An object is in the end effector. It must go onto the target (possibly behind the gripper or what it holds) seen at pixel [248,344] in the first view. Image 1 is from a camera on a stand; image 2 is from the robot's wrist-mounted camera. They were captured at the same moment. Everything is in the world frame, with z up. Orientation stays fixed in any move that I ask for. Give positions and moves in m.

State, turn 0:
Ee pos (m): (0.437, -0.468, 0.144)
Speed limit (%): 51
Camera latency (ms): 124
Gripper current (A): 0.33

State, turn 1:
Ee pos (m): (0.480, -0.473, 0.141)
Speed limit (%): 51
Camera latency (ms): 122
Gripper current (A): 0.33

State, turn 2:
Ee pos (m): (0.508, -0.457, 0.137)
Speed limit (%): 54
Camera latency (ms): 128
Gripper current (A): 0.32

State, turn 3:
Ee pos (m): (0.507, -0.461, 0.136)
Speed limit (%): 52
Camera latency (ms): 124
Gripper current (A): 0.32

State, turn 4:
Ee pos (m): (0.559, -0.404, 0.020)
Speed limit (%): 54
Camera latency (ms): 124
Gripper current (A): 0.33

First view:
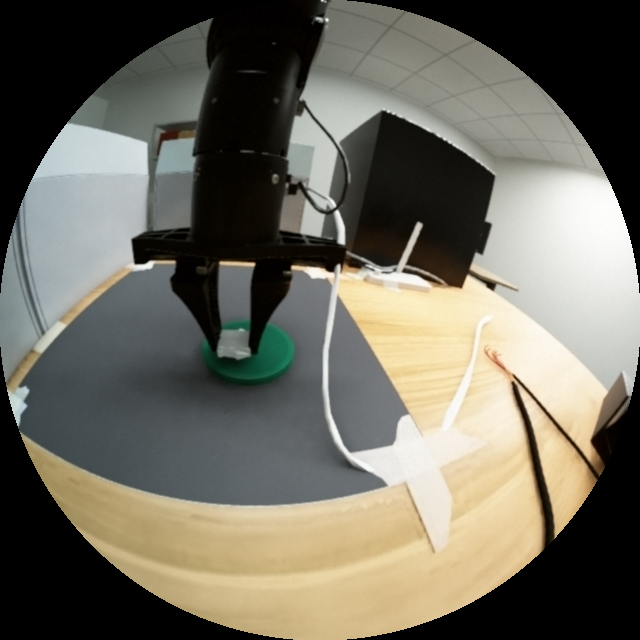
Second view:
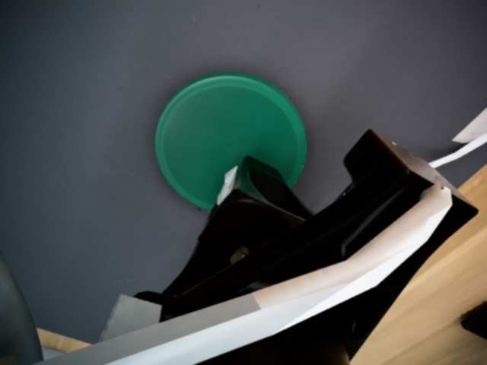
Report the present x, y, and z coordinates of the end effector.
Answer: (0.559, -0.404, 0.020)
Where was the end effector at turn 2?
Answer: (0.508, -0.457, 0.137)
